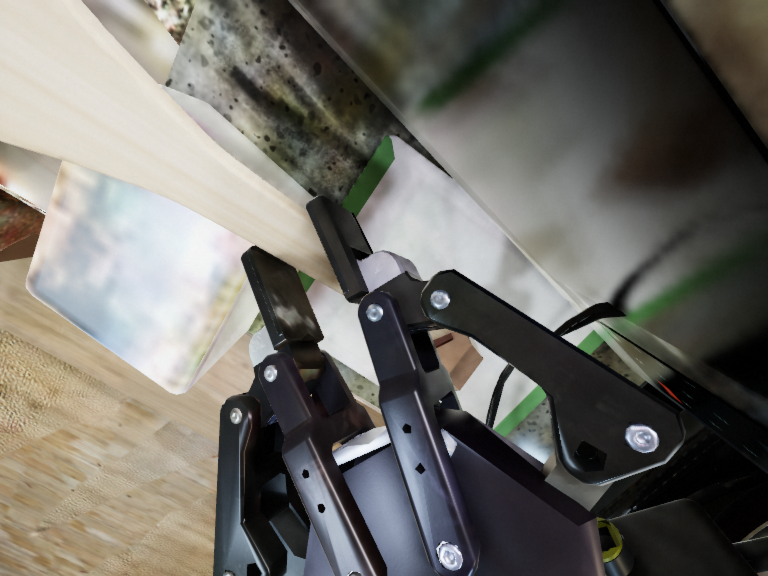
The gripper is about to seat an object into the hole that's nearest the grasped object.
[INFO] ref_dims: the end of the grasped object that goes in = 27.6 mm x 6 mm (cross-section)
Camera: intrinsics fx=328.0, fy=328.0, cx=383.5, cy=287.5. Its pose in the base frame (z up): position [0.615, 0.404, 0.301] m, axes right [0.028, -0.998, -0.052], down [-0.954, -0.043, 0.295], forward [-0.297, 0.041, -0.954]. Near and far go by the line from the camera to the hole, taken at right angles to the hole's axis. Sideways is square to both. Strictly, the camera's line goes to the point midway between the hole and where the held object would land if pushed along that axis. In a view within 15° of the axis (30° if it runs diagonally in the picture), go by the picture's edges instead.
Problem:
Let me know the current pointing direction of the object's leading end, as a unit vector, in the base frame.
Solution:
[-0.54, -0.49, -0.68]
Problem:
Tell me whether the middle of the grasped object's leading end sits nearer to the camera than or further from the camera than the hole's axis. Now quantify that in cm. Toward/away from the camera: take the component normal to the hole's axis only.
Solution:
nearer, 1.04 cm
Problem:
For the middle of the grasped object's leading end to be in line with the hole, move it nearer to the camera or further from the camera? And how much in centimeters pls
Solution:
further, 1.04 cm
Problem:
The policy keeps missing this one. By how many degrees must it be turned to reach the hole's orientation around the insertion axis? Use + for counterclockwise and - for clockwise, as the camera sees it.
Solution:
5°
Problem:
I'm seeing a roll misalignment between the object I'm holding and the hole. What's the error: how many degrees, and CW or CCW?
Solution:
5° CW
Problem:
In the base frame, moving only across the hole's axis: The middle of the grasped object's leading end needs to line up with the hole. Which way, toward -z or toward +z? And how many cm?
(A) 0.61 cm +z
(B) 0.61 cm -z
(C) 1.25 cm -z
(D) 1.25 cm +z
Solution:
B
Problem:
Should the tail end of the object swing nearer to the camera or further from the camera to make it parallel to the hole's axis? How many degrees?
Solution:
further, 12°
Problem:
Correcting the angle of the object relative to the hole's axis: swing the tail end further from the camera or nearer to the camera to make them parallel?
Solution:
further
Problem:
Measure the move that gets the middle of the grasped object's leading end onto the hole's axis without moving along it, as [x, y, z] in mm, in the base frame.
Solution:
[-5.6, 13.6, -6.1]
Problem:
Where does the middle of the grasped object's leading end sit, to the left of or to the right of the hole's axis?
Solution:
right
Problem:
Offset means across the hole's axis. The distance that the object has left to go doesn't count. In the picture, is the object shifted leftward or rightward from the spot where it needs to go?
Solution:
It's shifted rightward.
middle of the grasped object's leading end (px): (444, 331)
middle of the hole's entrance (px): (433, 343)
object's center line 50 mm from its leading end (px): (413, 311)
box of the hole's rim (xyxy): [414, 329, 453, 357]
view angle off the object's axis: 25°
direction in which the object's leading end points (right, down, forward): [0.51, 0.34, 0.79]
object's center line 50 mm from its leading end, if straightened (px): (412, 293)
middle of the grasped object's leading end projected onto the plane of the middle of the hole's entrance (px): (453, 341)
